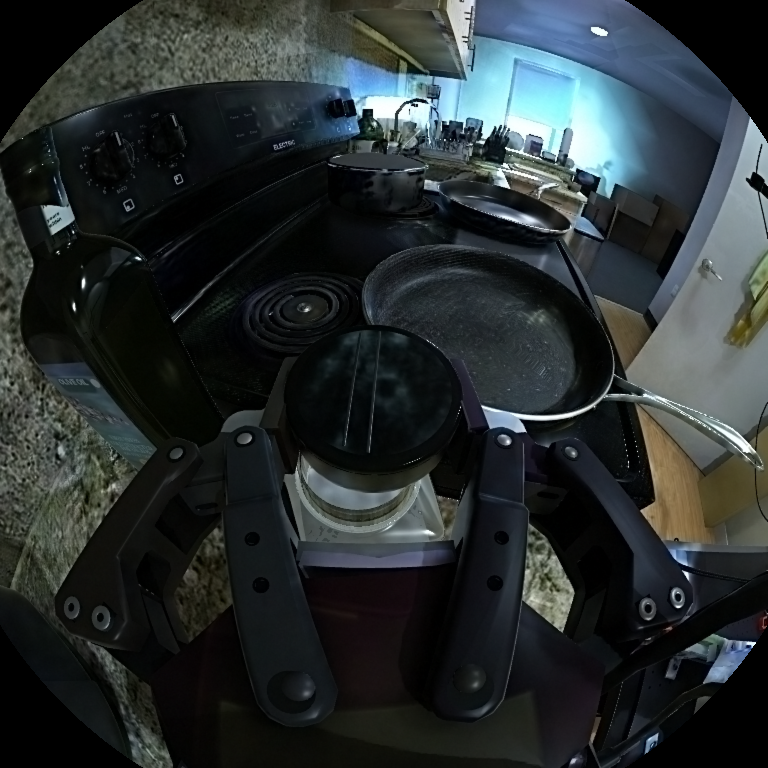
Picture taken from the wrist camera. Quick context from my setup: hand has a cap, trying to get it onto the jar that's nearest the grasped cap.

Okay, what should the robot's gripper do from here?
Tilt the cap's top 2° farther from the camera, pivoting on its leading end. Move the cap 5.7 mm left and 3.9 mm closer to the camera. Then slide it straight on.
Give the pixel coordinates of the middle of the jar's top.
(357, 454)
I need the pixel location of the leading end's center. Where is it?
(372, 418)
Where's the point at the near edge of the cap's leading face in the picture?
(373, 494)
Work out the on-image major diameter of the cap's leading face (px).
156
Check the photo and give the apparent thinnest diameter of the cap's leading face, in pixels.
134
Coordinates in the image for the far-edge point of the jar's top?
(358, 403)
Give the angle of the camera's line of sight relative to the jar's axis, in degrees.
27
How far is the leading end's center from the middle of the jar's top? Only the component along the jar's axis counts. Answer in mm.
20.0 mm
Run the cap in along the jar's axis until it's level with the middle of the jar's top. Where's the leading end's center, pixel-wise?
(371, 445)
